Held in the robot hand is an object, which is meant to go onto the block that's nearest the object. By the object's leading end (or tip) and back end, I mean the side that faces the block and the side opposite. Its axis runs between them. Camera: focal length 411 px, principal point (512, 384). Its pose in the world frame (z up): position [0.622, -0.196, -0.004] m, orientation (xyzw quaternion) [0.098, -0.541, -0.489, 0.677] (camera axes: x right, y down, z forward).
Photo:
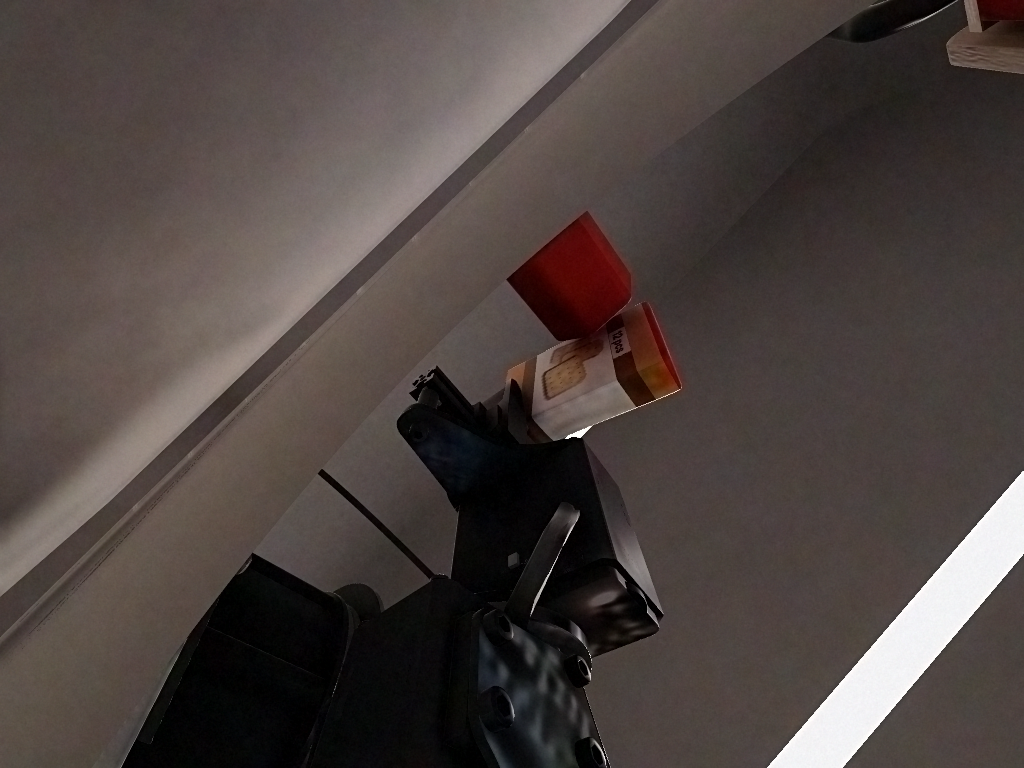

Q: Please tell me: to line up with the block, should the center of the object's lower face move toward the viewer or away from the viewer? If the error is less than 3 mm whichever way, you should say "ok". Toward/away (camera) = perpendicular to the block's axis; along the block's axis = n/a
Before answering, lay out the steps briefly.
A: Leading end at (571, 364), block at (594, 309)
Gap along the axis ≈ 5.2 mm
Pushed straight on, it lands at (563, 355)
Its miss has a component of 17.1 px toward the viewer
Scale that way ≈ 0.94 px/mm
Offset = 17.1 / 0.94 = 18.2 mm
Answer: Away

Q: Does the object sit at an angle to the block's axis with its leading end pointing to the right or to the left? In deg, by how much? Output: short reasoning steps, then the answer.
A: Leading end at (571, 364)
10 mm back along its center line: (582, 381)
If it were straight, that would be at (584, 379)
The difference has a component of 2.2 px to the left
At about 2.31 px/mm, that's 2.2 / 2.31 = 1.0 mm
Its back end leans asin(1.0 / 10) = 6° that way, so its leading end points to the right
Answer: Right, 6°

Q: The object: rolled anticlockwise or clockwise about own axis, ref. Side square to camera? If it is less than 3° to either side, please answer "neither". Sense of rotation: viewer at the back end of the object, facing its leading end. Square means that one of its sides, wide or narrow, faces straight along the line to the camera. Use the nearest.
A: Anticlockwise

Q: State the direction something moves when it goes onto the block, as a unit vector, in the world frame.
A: [0.00, 0.00, -1.00]

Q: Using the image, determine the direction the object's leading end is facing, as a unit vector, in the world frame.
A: [-0.01, -0.09, -1.00]

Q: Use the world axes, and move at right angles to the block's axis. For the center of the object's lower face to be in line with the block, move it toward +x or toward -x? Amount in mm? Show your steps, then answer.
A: Move to the right ≈ 22.8 mm, along [-0.22, -0.98, 0.00]
Move away from the viewer ≈ 18.2 mm, along [-0.98, 0.22, 0.00]
x: 22.8 × -0.22 + 18.2 × -0.98 = -22.9 mm
Answer: -x, 22.9 mm

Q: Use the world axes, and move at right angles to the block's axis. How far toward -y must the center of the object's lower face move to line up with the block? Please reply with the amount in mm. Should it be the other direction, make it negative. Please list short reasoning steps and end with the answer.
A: Move to the right ≈ 22.8 mm, along [-0.22, -0.98, 0.00]
Move away from the viewer ≈ 18.2 mm, along [-0.98, 0.22, 0.00]
y: 22.8 × -0.98 + 18.2 × 0.22 = -18.3 mm
Answer: +18.3
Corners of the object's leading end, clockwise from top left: (506, 369), (647, 297), (668, 356), (490, 434)
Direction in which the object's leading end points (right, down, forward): [-0.56, -0.71, -0.42]
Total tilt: 5°
